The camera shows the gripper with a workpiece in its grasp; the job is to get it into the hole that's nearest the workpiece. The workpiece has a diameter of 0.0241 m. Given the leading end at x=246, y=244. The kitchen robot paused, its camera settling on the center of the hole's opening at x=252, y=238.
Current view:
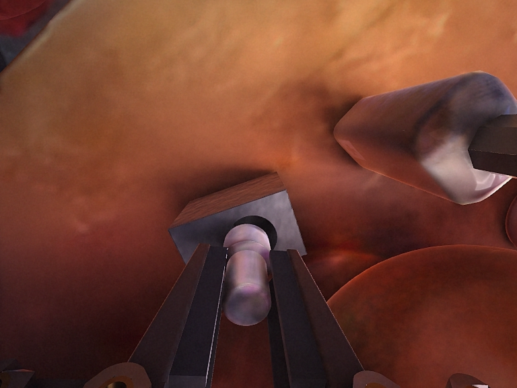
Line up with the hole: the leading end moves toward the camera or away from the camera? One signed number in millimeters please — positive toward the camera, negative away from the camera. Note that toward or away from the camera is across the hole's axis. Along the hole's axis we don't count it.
1
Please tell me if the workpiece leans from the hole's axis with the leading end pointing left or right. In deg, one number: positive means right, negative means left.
-1
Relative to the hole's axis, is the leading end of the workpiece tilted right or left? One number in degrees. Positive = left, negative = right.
1
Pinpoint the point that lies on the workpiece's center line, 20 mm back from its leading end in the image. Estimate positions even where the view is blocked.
x=246, y=265
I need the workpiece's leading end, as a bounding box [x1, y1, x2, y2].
[224, 223, 269, 263]
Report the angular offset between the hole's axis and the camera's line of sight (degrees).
27
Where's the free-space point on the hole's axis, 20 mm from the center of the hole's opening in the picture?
x=253, y=257
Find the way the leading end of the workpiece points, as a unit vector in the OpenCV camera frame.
[-0.05, -0.27, 0.96]
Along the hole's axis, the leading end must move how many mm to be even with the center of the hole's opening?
5 mm
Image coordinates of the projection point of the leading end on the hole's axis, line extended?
x=252, y=242
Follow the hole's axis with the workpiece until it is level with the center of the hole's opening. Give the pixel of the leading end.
x=246, y=239
